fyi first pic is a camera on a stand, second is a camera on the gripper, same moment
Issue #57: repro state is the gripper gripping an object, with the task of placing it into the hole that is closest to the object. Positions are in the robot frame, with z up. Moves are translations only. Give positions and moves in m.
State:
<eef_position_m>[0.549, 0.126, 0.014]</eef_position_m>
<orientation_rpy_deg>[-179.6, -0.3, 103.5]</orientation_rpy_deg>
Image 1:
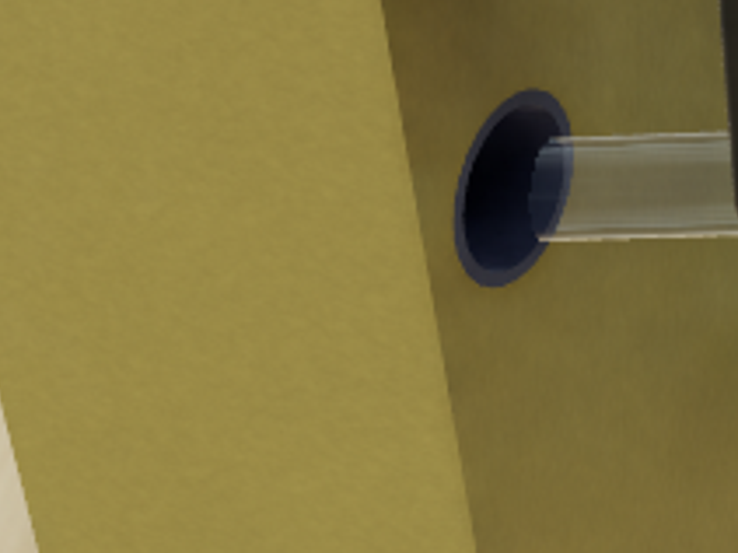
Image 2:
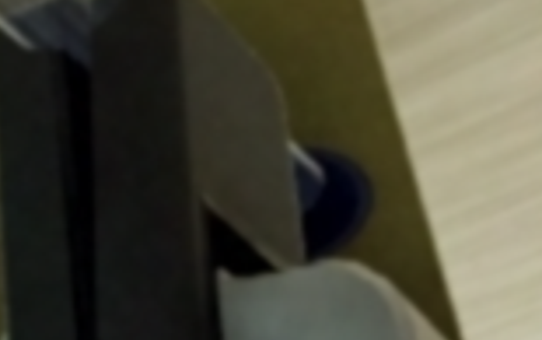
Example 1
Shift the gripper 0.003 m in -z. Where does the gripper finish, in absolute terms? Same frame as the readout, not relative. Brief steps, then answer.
Now at [0.549, 0.126, 0.014]
Move by [0.000, 0.000, -0.003]
x: 0.549 + 0.000 = 0.549
y: 0.126 + 0.000 = 0.126
z: 0.014 - 0.003 = 0.011
=> [0.549, 0.126, 0.011]
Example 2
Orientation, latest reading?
[-179.6, -0.3, 103.5]
